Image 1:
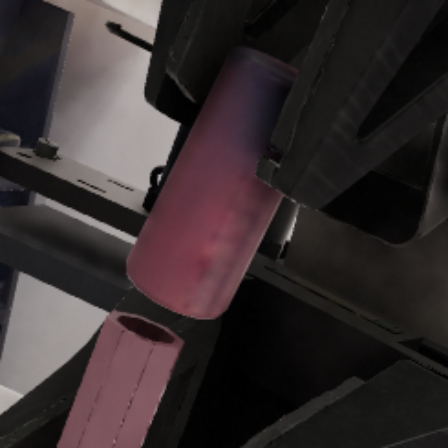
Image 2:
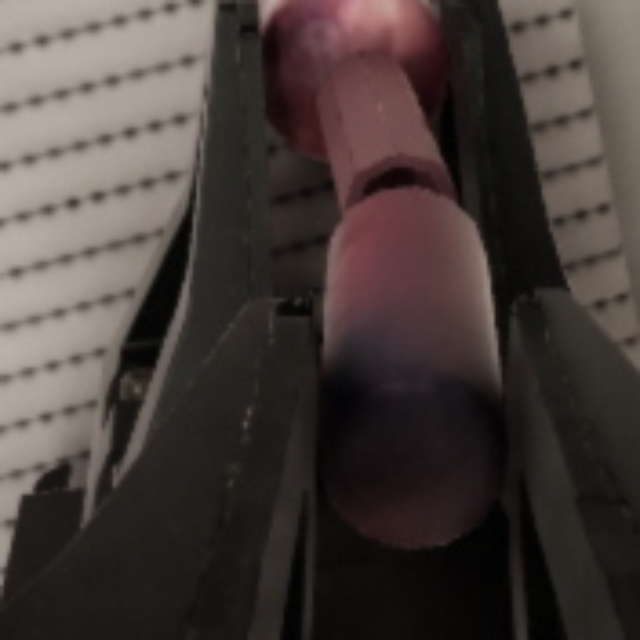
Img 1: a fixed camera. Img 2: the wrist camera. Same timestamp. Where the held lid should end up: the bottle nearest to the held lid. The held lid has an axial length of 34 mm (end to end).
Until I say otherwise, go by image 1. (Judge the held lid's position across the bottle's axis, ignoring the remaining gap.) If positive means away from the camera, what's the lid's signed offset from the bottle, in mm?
+2 mm
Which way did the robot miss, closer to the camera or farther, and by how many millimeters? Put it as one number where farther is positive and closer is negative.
+2 mm
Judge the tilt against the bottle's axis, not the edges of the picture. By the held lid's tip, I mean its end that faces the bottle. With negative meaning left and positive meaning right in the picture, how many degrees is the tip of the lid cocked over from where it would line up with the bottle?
-5°
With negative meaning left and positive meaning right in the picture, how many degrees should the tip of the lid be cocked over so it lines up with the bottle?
5°
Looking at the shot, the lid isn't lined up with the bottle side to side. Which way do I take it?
Left
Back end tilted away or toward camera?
toward
